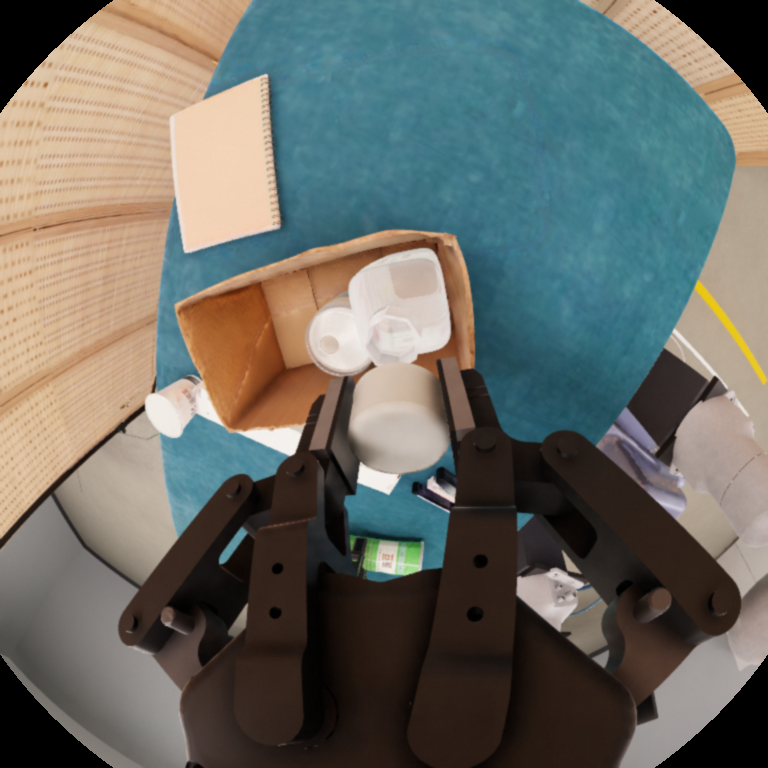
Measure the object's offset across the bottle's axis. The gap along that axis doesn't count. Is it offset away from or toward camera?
Away
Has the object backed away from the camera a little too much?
Yes
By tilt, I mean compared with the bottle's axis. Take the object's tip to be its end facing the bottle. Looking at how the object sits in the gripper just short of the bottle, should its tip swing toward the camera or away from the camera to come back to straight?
Its tip should swing 8° away from the camera.
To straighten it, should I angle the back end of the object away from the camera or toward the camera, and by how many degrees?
Toward the camera, 8 degrees
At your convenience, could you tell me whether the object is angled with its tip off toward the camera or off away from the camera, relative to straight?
Toward
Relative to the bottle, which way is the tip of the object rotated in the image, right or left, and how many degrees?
Left, 7 degrees
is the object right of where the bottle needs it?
yes
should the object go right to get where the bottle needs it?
no
